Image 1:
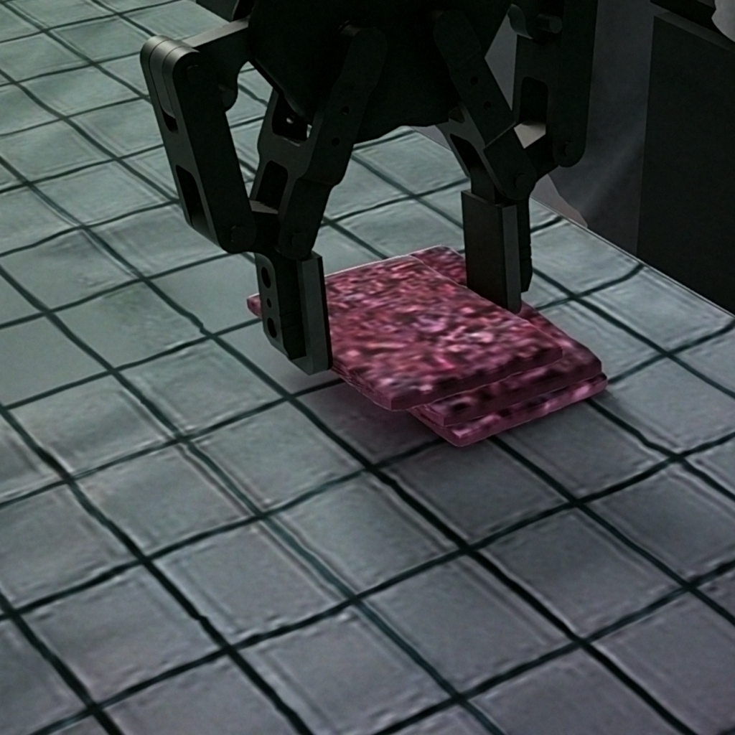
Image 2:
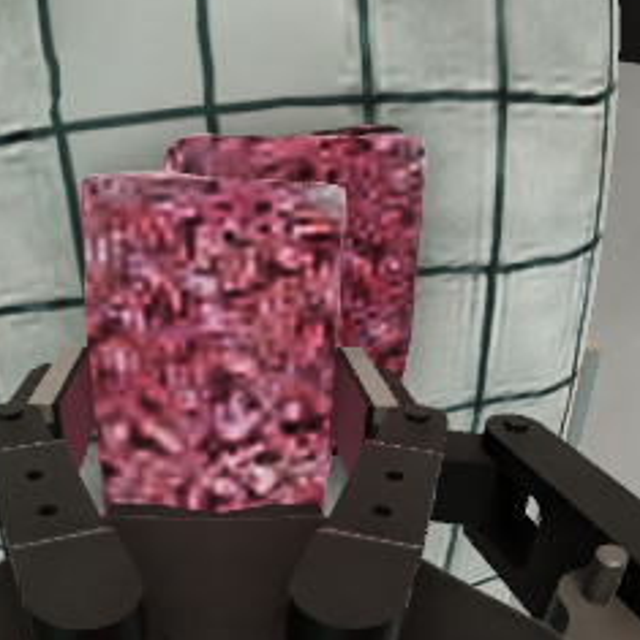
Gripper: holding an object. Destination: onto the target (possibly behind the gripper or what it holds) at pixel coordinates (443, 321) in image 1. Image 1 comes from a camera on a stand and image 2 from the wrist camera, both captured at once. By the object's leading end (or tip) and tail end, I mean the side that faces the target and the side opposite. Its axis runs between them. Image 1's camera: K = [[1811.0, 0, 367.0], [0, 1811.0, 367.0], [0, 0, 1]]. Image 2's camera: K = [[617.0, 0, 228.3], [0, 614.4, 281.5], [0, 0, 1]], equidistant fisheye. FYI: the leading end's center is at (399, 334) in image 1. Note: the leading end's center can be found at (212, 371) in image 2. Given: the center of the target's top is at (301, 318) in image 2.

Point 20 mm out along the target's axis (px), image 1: (444, 266)
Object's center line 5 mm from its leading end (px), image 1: (398, 319)
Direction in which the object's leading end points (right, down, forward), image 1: [0.09, 0.91, 0.42]
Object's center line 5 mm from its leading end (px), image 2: (212, 379)
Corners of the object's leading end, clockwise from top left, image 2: (82, 172), (343, 172), (320, 527), (107, 528)
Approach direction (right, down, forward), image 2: [-0.03, -0.38, 0.92]
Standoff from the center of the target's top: 7.5 mm
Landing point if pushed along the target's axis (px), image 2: (212, 357)
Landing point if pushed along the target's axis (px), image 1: (399, 355)

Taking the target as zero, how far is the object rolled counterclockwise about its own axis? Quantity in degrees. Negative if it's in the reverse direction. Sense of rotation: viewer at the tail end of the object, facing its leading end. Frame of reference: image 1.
-2

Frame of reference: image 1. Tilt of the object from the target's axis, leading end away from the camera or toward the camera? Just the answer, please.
Toward

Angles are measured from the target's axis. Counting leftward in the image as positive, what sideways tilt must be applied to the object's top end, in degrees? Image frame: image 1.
-4°

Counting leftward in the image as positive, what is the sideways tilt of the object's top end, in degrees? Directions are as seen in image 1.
4°

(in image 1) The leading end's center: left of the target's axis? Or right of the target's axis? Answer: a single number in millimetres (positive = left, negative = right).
13.9

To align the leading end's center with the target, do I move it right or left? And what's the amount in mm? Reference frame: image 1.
13.9 mm right

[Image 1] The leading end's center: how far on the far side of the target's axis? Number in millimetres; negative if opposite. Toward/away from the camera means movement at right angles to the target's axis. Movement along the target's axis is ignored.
-20.9

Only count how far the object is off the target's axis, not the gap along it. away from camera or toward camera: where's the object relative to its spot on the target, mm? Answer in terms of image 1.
toward camera, 20.9 mm
